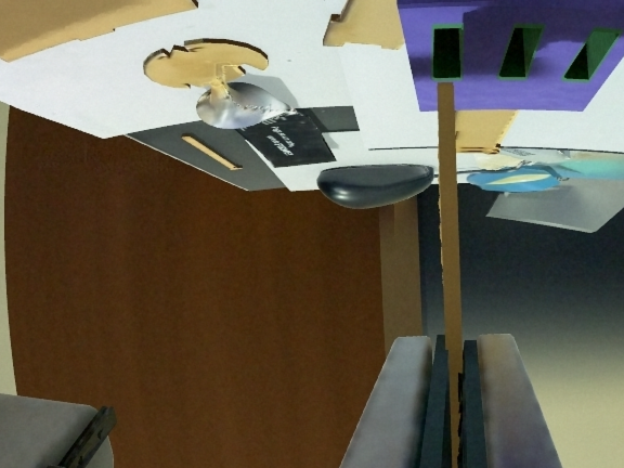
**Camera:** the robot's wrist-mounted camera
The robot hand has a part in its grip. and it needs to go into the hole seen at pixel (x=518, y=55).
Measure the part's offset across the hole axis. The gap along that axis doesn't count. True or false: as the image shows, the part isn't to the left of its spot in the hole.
False
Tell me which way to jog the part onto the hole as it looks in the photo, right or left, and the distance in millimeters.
Right, 12.8 millimeters
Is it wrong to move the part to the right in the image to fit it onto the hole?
No
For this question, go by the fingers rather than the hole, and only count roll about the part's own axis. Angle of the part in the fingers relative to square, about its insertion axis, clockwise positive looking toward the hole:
+1.5°
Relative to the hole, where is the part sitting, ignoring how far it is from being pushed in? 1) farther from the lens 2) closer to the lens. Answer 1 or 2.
2
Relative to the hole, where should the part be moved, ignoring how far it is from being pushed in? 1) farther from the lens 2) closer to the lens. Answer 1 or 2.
1
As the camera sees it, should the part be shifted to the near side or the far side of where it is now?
the far side
